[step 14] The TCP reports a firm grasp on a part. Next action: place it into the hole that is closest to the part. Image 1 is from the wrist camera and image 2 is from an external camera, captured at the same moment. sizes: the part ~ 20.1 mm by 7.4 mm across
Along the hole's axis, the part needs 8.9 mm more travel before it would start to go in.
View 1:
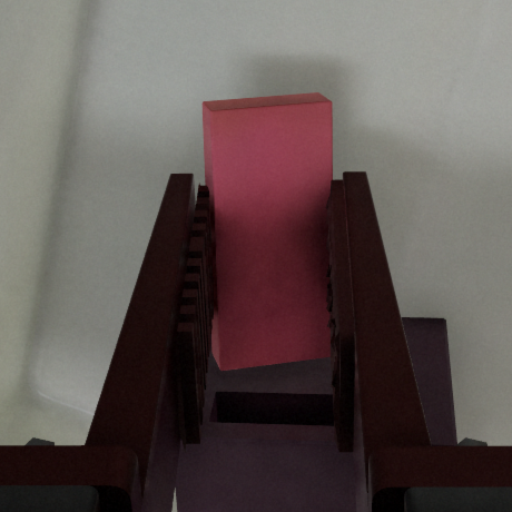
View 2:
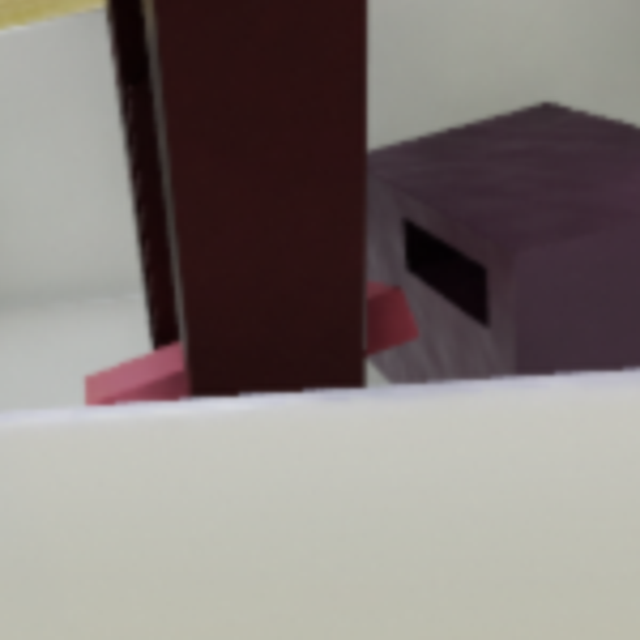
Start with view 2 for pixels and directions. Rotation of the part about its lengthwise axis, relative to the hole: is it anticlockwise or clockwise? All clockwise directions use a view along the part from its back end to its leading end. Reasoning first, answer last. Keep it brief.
Across its leading end, its midline runs from [374, 280] to [392, 327]
Matched to the hole, that would run from [378, 282] to [388, 325]
So it's rolled about 20° anticlockwise
Final answer: anticlockwise
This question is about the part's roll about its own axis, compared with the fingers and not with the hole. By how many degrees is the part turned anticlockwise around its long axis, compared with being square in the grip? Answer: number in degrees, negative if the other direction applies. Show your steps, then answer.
Across its leading end, its midline runs from [374, 280] to [392, 327]
Square in the fingers, that would run from [377, 282] to [389, 325]
So it's rolled about 16° anticlockwise
Final answer: 16
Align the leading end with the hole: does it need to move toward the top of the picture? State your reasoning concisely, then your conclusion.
Leading end at [383, 304], hole at [442, 269]
Gap along the axis ≈ 8.9 mm
Pushed straight in, it lands at [444, 288]
Its miss has a component of 18.9 px toward the bottom of the picture
Scale that way ≈ 6.98 px/mm
Offset = 18.9 / 6.98 = 2.7 mm
Final answer: yes
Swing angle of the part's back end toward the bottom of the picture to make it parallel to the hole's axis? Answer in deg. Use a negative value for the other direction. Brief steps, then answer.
Leading end at [383, 304]
30 mm back along its center line: [187, 376]
If it were straight, that would be at [181, 356]
The difference has a component of 21.8 px toward the bottom of the picture
At about 6.75 px/mm, that's 21.8 / 6.75 = 3.2 mm
Its back end leans asin(3.2 / 30) = 6° that way, so its leading end points toward the top of the picture
Final answer: -6
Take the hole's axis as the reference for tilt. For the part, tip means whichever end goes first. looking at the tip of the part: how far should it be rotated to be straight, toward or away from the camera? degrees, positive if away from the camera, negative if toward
+4°
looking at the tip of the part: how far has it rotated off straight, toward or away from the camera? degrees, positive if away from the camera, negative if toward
-4°
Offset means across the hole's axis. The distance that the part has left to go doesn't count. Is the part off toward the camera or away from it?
away
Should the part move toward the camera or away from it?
toward
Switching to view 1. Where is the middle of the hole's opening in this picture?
[274, 408]
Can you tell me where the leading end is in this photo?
[272, 355]
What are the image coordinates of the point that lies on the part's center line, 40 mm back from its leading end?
[267, 132]
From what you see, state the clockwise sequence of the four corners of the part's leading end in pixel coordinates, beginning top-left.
[211, 353], [321, 339], [334, 357], [220, 371]
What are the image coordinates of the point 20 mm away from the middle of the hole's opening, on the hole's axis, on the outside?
[270, 308]
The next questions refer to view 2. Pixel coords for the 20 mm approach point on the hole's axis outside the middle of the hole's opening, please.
[305, 305]
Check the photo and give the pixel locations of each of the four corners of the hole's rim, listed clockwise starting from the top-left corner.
[402, 216], [487, 268], [489, 330], [406, 269]
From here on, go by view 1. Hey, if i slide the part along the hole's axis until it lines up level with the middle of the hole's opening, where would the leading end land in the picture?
[274, 398]
